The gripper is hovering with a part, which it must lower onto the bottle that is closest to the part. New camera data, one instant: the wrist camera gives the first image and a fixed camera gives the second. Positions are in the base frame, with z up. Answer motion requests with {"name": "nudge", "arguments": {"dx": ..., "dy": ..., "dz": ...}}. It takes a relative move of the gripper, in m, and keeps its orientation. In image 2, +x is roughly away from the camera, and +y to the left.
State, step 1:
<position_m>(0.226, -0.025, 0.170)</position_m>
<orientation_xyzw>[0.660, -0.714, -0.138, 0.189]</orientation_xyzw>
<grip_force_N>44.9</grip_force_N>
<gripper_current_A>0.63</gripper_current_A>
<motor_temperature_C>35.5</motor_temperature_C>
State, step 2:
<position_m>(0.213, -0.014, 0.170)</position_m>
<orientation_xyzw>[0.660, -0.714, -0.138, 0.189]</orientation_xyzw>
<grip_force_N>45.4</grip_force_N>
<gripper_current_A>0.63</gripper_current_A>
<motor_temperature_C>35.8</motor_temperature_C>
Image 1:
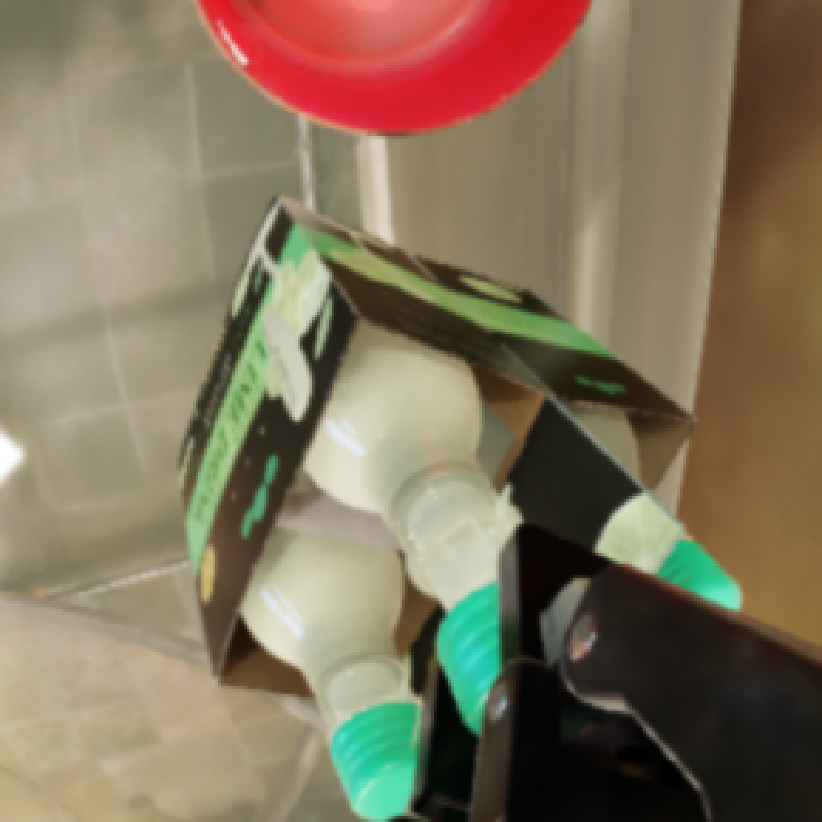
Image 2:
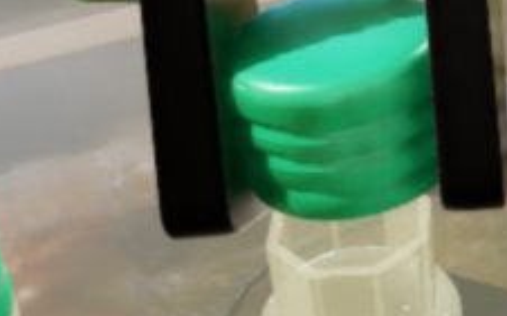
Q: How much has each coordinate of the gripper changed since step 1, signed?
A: (-0.013, 0.011, 0.000)
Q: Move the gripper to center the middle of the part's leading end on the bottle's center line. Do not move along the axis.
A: {"name": "nudge", "arguments": {"dx": -0.004, "dy": 0.001, "dz": 0.000}}
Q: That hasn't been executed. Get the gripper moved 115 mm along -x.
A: {"name": "nudge", "arguments": {"dx": -0.115, "dy": 0.000, "dz": 0.000}}
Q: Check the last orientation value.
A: [0.660, -0.714, -0.138, 0.189]
